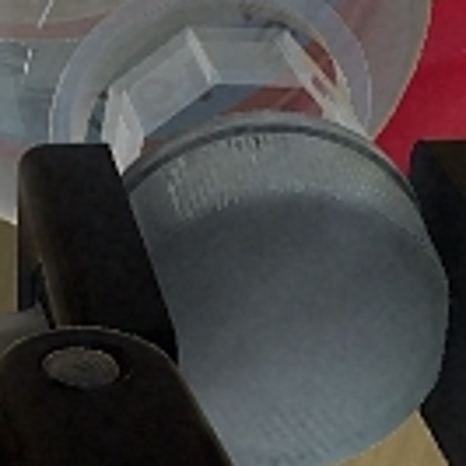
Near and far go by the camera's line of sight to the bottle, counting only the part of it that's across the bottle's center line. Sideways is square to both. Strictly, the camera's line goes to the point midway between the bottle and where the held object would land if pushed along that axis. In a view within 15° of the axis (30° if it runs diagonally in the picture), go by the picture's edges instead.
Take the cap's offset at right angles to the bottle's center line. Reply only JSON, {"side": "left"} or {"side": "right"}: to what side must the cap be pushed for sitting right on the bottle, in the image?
{"side": "right"}

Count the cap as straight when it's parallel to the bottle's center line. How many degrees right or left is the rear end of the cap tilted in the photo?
4° left.

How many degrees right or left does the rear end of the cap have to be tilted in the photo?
4° right.

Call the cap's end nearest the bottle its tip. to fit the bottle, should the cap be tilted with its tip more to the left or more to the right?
left

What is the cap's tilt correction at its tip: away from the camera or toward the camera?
The tip needs 4° toward the camera.

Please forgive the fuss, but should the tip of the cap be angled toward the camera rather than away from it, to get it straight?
Yes

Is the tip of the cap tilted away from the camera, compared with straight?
Yes
